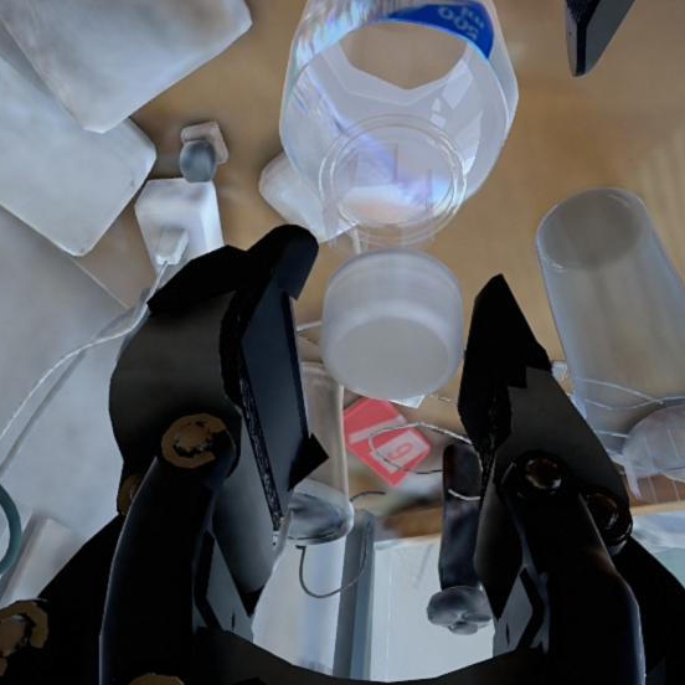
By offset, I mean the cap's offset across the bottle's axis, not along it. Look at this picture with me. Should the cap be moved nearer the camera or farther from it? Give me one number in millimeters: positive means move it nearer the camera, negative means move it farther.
+14.4 mm
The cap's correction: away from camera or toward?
Toward the camera.
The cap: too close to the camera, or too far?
Too far
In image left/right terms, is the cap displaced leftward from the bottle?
No
